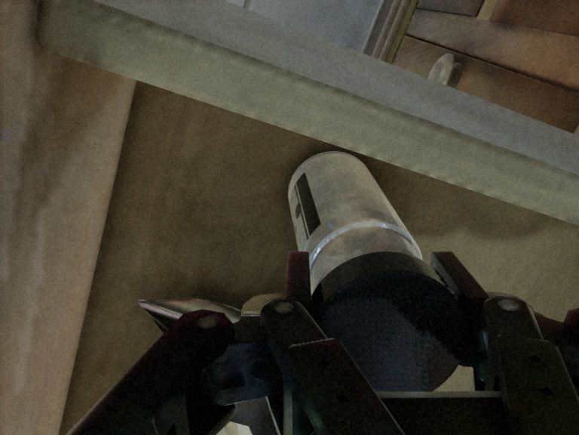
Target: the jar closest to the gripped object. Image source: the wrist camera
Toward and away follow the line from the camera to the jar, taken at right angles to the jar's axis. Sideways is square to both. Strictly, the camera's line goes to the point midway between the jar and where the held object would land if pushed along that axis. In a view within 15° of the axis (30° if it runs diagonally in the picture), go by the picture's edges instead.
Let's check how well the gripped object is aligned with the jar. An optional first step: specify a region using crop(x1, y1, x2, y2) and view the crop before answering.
crop(250, 120, 490, 360)
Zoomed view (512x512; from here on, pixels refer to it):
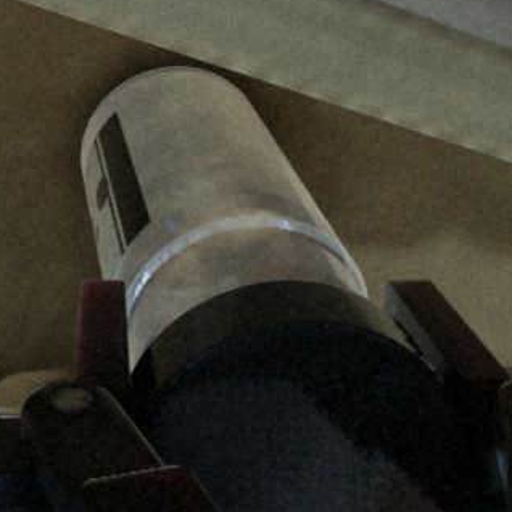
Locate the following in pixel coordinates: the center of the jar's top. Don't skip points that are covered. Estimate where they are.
x=262, y=376
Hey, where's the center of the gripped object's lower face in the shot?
x=275, y=423
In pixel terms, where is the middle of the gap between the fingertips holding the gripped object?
x=246, y=329
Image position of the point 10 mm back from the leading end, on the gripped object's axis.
x=291, y=465
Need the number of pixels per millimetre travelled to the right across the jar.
6.5
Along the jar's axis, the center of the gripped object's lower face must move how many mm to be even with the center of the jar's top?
15 mm
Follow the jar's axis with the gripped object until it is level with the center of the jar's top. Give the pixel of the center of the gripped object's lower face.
x=252, y=362
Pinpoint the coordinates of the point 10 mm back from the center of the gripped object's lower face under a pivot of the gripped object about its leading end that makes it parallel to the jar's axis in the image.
x=294, y=471
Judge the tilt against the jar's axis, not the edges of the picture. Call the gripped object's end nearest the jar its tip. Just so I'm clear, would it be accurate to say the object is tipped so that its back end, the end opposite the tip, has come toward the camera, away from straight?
Yes
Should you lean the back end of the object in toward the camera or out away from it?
away
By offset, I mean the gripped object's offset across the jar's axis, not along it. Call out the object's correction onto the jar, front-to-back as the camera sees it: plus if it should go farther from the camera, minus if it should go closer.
+3 mm
